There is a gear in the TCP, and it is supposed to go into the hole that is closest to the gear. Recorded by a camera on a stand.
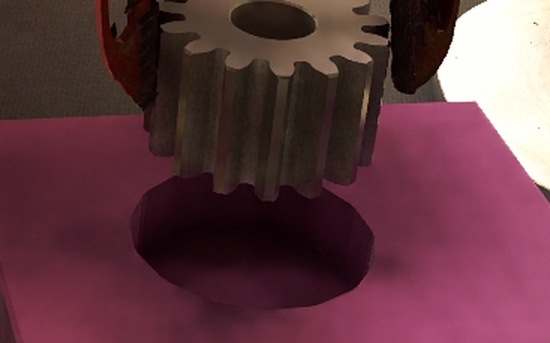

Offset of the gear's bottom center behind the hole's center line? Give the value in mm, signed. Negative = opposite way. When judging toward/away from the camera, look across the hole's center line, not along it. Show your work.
Bottom at (259, 139), hole at (253, 234)
Gap along the axis ≈ 19.7 mm
Pushed straight in, it lands at (246, 227)
Its miss has a component of 5.2 px away from the viewer
Scale that way ≈ 2.98 px/mm
Offset = 5.2 / 2.98 = 1.7 mm
=> +1.7

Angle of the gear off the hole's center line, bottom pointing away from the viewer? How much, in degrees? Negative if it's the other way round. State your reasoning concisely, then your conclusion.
If it were straight, the gear would be seen about 59° from end-on
It's seen about 60° from end-on
Its tail end leans 60 - 59 = 1° away from the viewer, so its bottom points toward the viewer
=> -1

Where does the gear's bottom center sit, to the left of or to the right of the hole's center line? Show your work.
Bottom at (259, 139), hole at (253, 234)
Gap along the axis ≈ 19.7 mm
Pushed straight in, it lands at (246, 227)
Its miss has a component of 8.3 px to the left
Scale that way ≈ 5.29 px/mm
Offset = 8.3 / 5.29 = 1.6 mm
=> Left
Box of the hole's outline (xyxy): [129, 166, 374, 308]
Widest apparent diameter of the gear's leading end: 229 px
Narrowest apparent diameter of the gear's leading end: 116 px
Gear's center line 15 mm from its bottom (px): (267, 68)
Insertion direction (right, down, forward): [-0.15, 0.82, 0.55]
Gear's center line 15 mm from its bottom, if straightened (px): (269, 68)
